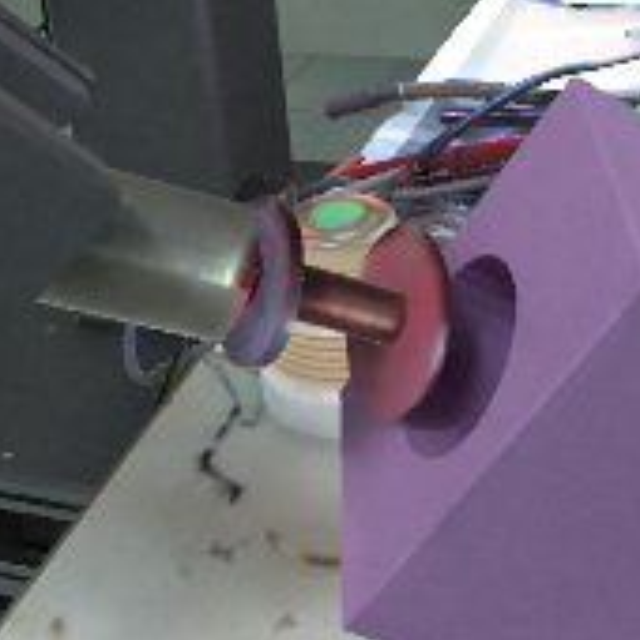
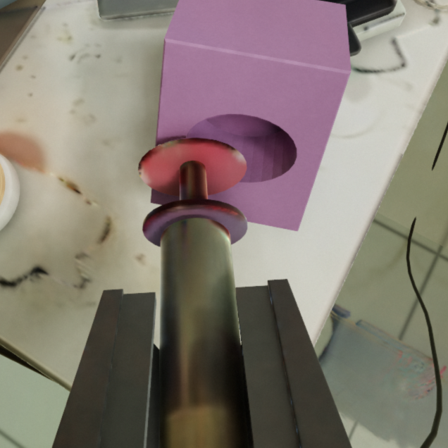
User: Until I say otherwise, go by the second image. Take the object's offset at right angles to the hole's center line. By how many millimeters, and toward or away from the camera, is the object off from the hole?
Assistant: 7.2 mm away from the camera.

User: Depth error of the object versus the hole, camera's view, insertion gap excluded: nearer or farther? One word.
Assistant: farther

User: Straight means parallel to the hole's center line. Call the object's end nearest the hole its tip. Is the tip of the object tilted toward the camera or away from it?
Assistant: toward

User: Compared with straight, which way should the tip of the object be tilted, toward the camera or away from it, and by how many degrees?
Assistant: Away from the camera, 3°

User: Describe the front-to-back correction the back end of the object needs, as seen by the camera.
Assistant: Leaning toward the camera

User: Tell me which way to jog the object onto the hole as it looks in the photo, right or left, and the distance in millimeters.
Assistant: Right, 13.8 millimeters

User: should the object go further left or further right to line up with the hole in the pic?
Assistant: further right

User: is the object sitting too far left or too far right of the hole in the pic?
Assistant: too far left

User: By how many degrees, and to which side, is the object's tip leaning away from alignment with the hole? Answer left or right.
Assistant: 12 degrees, left
